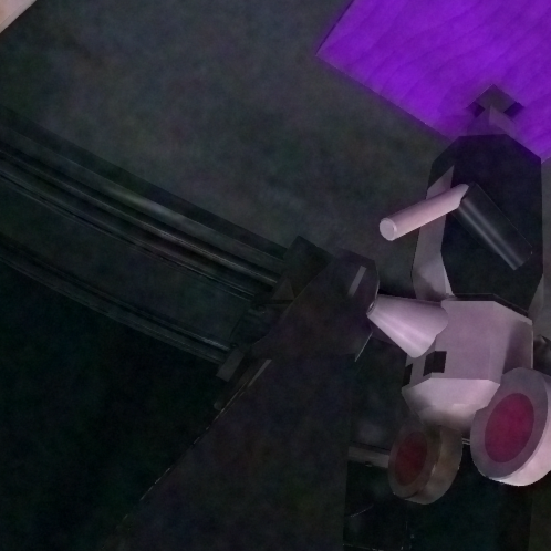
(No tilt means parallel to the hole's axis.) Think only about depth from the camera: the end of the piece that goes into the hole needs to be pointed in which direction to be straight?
Toward the camera

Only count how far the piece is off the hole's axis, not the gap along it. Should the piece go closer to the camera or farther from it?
Closer
